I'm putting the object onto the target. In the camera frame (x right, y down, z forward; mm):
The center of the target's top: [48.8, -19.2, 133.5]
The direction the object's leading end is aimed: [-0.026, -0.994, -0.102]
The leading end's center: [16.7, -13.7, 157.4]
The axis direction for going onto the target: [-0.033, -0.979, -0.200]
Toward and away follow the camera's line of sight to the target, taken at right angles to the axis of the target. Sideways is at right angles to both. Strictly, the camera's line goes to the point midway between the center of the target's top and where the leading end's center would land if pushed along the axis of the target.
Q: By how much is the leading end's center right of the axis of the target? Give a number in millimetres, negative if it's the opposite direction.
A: -36

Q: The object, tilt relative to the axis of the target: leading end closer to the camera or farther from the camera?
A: farther

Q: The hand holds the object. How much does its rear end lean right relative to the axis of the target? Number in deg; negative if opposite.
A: +1

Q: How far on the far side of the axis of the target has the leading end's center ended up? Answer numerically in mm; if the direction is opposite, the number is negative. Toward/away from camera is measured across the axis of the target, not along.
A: +15
